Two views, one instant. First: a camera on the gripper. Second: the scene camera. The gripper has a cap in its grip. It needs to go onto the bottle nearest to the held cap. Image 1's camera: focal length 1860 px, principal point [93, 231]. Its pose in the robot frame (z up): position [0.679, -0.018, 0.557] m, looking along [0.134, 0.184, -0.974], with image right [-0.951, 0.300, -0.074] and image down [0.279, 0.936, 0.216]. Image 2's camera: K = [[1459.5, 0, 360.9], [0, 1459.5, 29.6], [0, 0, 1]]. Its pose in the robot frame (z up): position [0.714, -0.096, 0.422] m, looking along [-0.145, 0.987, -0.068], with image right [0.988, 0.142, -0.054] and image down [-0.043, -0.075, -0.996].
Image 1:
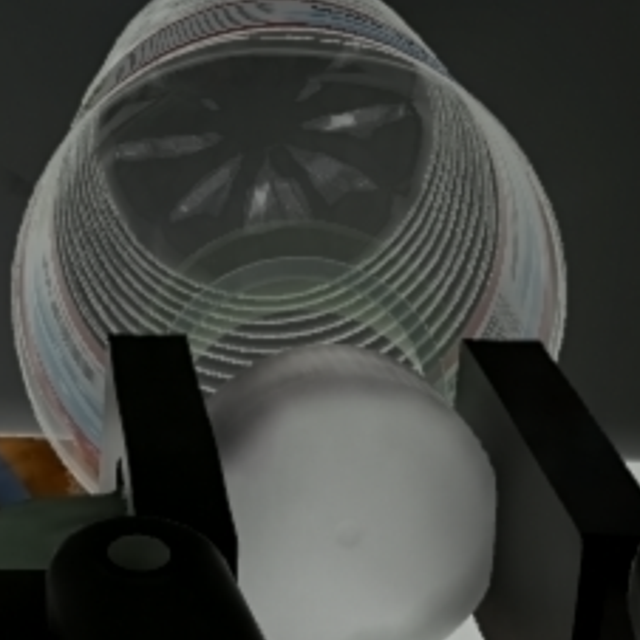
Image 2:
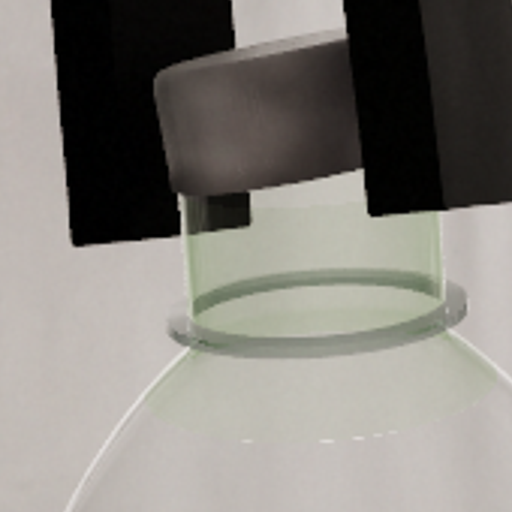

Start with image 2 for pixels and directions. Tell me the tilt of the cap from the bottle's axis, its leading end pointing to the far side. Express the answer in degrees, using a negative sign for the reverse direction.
-1
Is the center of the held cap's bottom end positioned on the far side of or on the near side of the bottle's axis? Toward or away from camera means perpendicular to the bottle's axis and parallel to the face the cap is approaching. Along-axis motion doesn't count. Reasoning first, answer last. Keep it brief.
Image 2: leading end at [312, 159], bottle at [316, 299]
Image 1: leading end at [323, 493], bottle at [298, 402]
Let g be the gap along the axis, d the offset away from image 2's camera, and s the offset to the right in image 2
s ≈ 0.3 mm
In image 2 it looks 13.2 mm out along the axis: 0.97 g + 0.25 d = 13.2
In image 1 it looks 8.1 mm out along the axis: 0.31 g + 0.89 d + 0.34 s = 8.1
Solving: g = 12.4 mm, d = 4.7 mm
Answer: far side
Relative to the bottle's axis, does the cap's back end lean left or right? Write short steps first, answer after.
Leading end at [312, 159]
10 mm back along its center line: [291, 56]
If it were straight, that would be at [306, 54]
The difference has a component of 14.8 px left
At about 10.55 px/mm, that's 14.8 / 10.55 = 1.4 mm
Its back end leans asin(1.4 / 10) = 8° that way, so its leading end points right
Answer: left
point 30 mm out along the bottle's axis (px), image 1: [310, 518]
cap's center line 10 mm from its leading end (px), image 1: [345, 530]
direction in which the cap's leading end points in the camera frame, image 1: [-0.06, -0.17, 0.98]
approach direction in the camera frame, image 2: [0.05, 1.00, 0.07]
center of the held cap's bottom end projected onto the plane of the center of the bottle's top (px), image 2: [319, 287]
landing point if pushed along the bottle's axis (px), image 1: [317, 447]
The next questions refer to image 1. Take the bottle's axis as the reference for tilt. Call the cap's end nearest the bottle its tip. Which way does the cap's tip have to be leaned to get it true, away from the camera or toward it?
Toward
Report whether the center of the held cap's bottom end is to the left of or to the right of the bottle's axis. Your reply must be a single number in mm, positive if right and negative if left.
1.3
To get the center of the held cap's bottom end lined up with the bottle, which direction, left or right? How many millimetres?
left, 1.3 mm
